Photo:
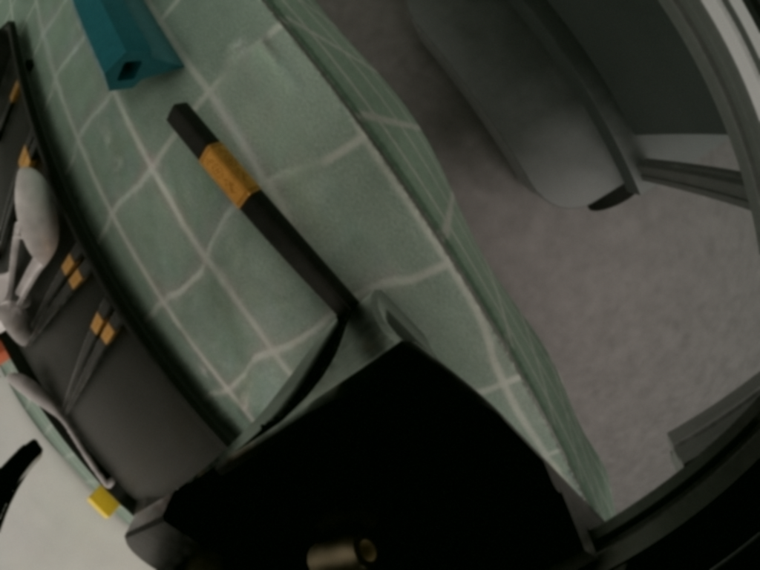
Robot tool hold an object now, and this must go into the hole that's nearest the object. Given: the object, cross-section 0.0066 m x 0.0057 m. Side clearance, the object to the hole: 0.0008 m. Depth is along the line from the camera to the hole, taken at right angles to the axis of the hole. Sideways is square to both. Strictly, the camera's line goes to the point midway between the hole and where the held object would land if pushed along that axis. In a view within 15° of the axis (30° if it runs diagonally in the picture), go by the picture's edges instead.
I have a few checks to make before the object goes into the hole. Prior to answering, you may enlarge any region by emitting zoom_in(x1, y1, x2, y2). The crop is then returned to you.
zoom_in(30, 0, 290, 260)
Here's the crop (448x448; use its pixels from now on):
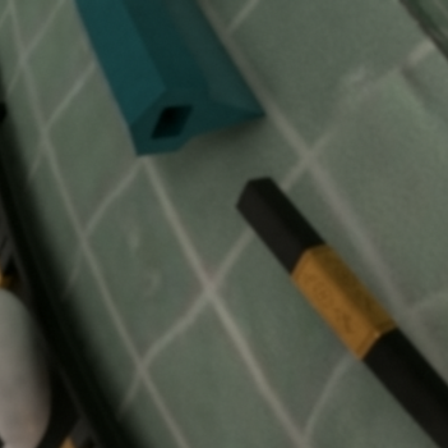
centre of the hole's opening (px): [171, 122]
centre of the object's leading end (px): [251, 190]
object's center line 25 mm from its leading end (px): [335, 292]
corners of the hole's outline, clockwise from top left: [163, 106], [195, 104], [180, 136], [149, 140]
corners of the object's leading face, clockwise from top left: [246, 177], [270, 173], [256, 202], [231, 207]
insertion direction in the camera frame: [-0.56, -0.80, -0.18]
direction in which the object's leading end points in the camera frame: [-0.65, -0.74, -0.18]
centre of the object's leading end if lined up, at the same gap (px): [230, 226]
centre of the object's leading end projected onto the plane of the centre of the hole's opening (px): [190, 85]

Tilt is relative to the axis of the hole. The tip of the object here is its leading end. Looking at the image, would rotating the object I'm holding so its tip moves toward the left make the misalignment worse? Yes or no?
Yes

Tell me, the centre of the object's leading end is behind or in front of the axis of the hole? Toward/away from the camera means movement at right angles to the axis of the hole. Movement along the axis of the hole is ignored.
in front

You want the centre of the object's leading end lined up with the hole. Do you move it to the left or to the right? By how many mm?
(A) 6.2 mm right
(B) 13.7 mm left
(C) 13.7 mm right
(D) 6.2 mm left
D
